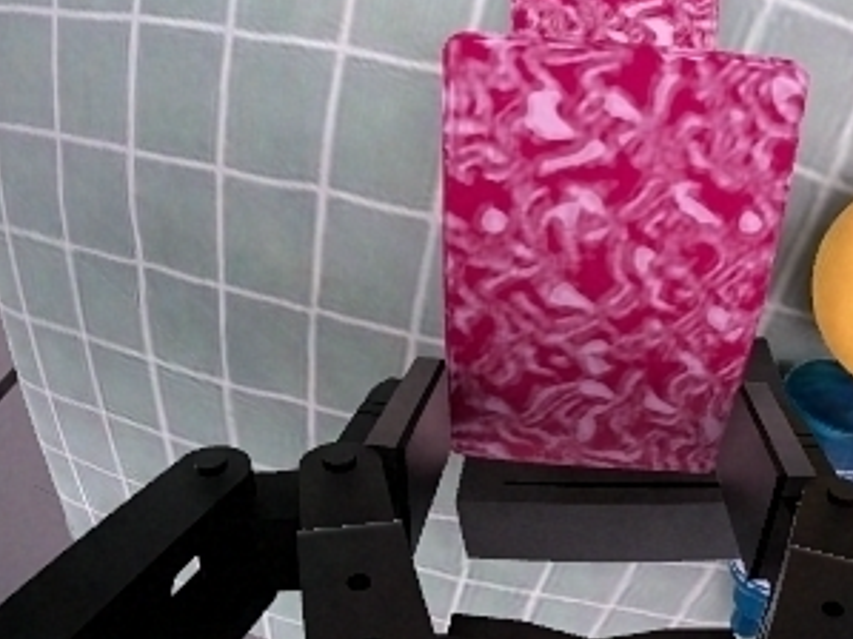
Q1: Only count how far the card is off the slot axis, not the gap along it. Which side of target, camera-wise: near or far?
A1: Near.
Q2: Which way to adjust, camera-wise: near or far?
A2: Far.
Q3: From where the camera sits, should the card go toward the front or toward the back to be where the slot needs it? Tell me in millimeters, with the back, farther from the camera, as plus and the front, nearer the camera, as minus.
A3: +18.3 mm
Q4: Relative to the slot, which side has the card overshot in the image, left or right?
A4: Left
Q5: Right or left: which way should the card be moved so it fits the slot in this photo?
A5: right
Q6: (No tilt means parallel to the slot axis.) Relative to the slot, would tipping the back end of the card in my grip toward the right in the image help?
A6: No
